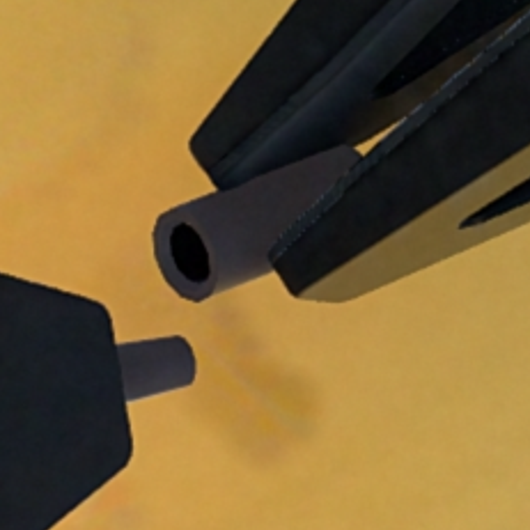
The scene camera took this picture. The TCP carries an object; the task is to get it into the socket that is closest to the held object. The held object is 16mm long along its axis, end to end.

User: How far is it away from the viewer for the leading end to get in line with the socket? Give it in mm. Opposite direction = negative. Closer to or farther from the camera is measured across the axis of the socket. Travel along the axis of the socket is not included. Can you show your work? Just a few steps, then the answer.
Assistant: Leading end at (182, 361), socket at (185, 255)
Gap along the axis ≈ 1.4 mm
Pushed straight in, it lands at (194, 356)
Its miss has a component of 28.2 px away from the viewer
Scale that way ≈ 6.73 px/mm
Offset = 28.2 / 6.73 = 4.2 mm
=> -4.2

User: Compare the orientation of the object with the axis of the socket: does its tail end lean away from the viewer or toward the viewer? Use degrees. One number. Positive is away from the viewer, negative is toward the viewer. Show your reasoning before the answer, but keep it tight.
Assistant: If it were straight, the object would be seen about 55° from end-on
It's seen about 59° from end-on
Its tail end leans 59 - 55 = 4° away from the viewer, so its leading end points toward the viewer
=> 4

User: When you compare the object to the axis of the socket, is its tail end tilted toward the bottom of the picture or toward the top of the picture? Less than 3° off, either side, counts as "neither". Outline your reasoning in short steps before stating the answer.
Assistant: Leading end at (182, 361)
10 mm back along its center line: (83, 381)
If it were straight, that would be at (92, 396)
The difference has a component of 17.4 px toward the top of the picture
At about 11.75 px/mm, that's 17.4 / 11.75 = 1.5 mm
Its tail end leans asin(1.5 / 10) = 9° that way, so its leading end points toward the bottom of the picture
=> Up

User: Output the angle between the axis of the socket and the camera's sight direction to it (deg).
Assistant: 54°

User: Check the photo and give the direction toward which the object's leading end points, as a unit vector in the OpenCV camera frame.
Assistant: [0.85, -0.16, 0.50]

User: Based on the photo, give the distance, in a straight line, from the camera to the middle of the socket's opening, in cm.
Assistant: 39.1 cm

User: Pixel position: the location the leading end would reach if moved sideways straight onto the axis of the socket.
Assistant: (173, 260)

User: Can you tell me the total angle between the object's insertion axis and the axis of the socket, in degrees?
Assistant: 9°
